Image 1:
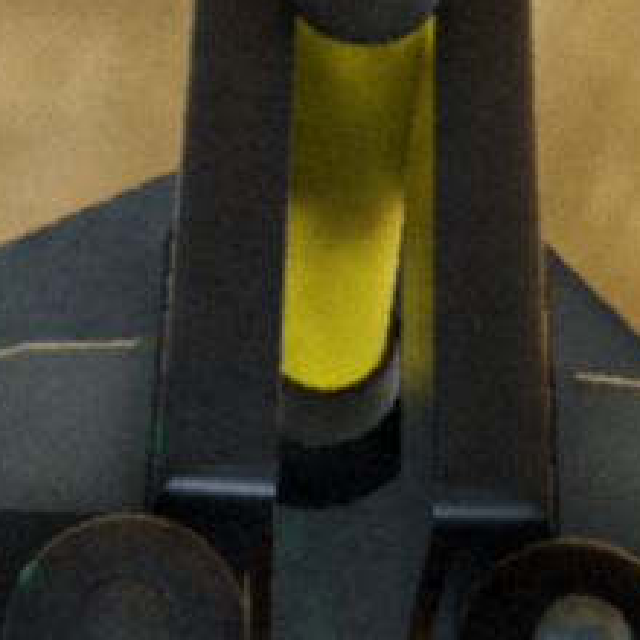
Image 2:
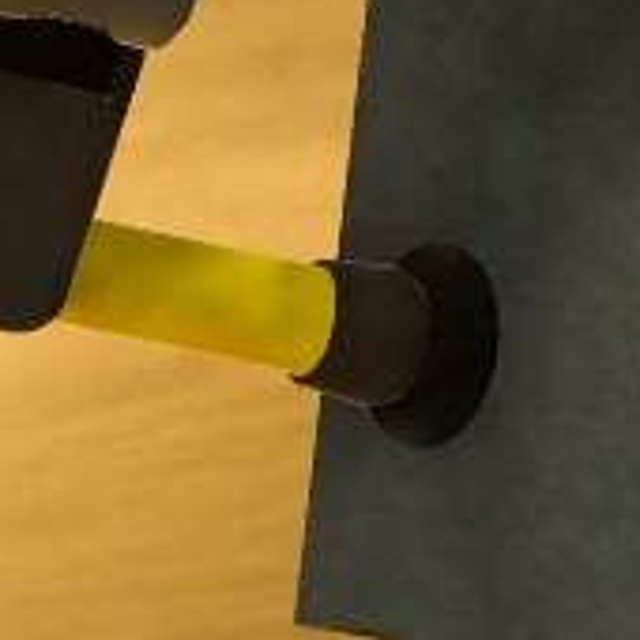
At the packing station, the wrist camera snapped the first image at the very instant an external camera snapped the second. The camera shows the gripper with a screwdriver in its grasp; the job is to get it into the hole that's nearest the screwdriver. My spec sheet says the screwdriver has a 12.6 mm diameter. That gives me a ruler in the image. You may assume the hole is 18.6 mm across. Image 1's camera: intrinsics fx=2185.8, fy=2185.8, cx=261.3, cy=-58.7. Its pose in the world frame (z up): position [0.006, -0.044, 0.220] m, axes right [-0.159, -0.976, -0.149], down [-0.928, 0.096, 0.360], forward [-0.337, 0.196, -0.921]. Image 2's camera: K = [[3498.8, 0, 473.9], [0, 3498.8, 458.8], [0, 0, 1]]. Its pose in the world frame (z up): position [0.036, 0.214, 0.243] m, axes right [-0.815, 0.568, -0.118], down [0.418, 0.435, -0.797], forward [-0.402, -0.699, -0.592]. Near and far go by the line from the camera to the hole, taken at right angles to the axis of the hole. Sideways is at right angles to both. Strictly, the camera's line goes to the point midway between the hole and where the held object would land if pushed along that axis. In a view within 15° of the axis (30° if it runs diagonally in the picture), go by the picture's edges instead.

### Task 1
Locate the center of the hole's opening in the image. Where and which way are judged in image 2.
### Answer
(428, 345)
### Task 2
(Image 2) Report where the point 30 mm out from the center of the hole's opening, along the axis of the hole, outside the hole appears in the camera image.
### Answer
(157, 303)
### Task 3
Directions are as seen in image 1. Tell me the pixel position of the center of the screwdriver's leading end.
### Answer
(319, 382)
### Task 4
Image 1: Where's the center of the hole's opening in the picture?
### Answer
(320, 398)
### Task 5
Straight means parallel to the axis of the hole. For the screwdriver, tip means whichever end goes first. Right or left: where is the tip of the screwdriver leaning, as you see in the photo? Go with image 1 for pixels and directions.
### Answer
left
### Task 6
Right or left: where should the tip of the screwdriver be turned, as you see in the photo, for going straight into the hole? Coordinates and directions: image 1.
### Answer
right
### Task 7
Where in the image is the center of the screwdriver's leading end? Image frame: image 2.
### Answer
(399, 340)
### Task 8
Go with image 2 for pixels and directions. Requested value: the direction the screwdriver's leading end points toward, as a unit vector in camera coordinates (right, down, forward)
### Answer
[0.87, 0.17, 0.47]
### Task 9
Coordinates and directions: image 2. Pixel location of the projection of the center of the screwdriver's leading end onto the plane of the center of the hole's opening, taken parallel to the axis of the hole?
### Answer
(425, 344)
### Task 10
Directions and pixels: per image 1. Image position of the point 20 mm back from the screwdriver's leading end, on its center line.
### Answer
(332, 262)
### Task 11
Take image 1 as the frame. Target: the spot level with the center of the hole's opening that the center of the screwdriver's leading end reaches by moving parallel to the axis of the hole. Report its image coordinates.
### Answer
(326, 397)
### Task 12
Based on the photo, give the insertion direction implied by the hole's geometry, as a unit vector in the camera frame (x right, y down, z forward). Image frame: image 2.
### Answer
[0.74, 0.10, 0.66]
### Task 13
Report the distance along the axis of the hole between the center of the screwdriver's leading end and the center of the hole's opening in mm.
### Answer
3.0 mm
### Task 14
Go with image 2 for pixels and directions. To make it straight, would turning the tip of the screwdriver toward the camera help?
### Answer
No
